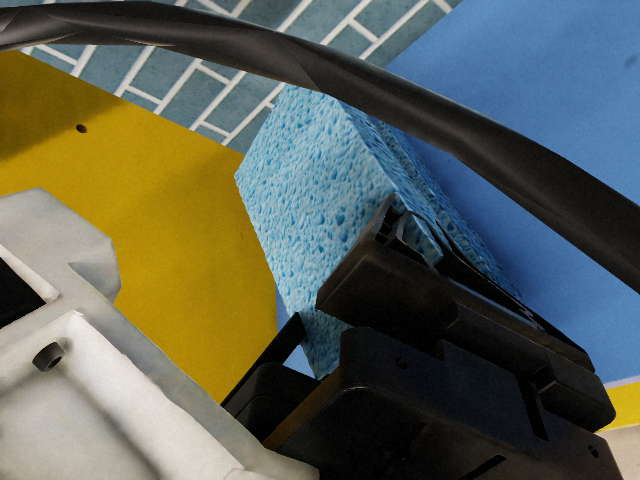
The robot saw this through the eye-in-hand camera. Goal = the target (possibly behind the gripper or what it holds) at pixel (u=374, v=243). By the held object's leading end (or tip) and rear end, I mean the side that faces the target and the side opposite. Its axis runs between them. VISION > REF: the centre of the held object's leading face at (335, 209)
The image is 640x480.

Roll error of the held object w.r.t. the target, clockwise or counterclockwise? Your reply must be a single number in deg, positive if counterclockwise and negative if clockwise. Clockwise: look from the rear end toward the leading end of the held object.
-2
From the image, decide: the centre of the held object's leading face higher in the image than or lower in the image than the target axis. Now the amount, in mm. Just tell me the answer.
Higher, 7.4 mm
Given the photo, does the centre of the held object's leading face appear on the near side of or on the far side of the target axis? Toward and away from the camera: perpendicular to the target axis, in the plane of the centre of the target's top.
Near side
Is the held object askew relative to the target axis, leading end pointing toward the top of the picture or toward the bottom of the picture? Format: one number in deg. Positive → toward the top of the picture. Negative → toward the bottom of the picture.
10
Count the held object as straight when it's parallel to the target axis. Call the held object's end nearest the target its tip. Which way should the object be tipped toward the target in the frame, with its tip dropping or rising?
dropping
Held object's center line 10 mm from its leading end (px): (316, 206)
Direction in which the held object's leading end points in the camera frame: [0.78, 0.09, 0.62]
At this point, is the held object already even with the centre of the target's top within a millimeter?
No
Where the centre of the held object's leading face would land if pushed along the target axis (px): (386, 231)
